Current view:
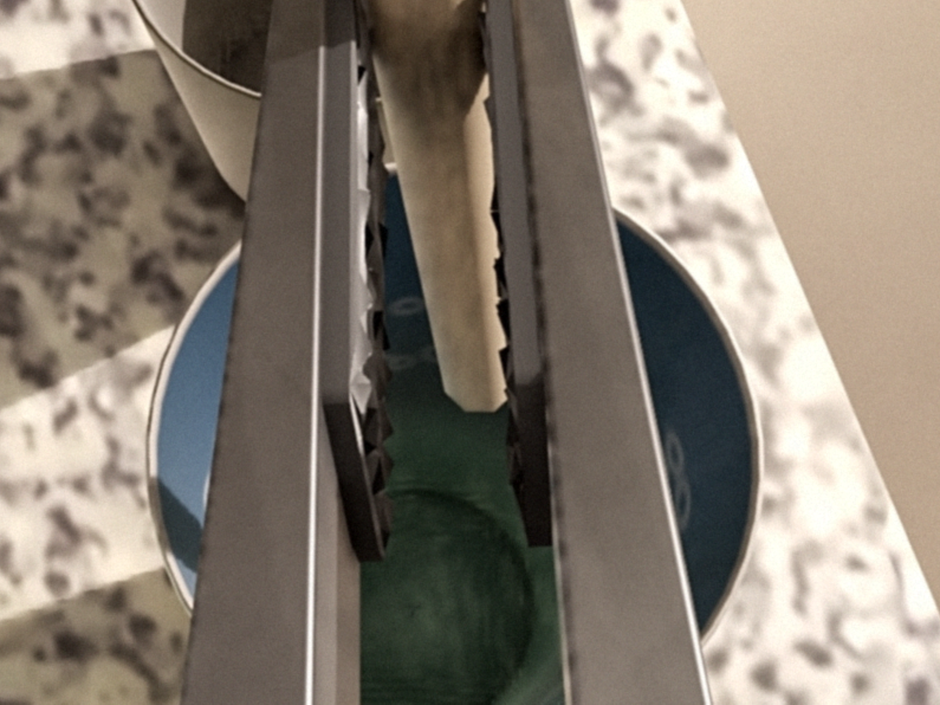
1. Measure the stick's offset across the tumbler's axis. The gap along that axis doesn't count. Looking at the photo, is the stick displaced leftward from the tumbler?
No
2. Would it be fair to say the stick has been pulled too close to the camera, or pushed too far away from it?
pushed
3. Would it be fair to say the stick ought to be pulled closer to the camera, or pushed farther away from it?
pulled
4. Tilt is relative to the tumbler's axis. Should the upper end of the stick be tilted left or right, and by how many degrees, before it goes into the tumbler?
Right, 7 degrees
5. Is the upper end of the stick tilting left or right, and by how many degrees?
Left, 7 degrees
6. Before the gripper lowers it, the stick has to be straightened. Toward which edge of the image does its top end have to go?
Right
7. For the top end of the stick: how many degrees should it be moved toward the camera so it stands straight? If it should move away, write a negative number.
-2°
